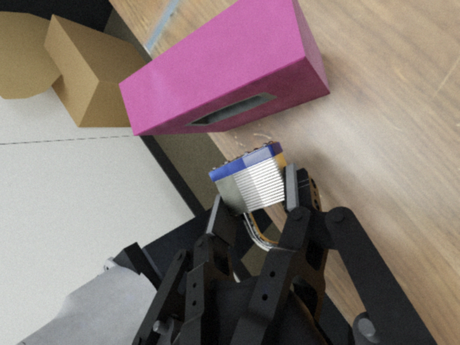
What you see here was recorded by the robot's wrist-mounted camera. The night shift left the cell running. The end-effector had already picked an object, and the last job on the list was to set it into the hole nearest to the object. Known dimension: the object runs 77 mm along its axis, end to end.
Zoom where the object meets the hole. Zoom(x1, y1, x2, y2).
zoom(130, 60, 360, 290)
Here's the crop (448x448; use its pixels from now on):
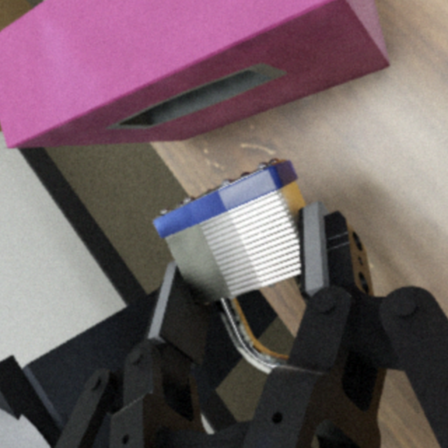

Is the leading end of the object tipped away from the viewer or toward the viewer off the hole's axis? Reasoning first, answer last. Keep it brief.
If it were straight, the object would be seen about 89° from end-on
It's seen about 88° from end-on
Its rear end leans 89 - 88 = 1° toward the viewer, so its leading end points away from the viewer
=> Away

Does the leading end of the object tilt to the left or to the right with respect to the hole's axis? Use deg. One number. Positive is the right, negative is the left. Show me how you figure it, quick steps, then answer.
Leading end at (216, 184)
50 mm back along its center line: (271, 309)
If it were straight, that would be at (251, 315)
The difference has a component of 20.6 px to the right
At about 2.73 px/mm, that's 20.6 / 2.73 = 7.5 mm
Its rear end leans asin(7.5 / 50) = 9° that way, so its leading end points to the left
=> -9
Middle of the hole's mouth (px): (193, 101)
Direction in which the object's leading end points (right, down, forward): [-0.41, -0.91, -0.02]
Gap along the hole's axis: 31.8 mm
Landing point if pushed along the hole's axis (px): (193, 99)
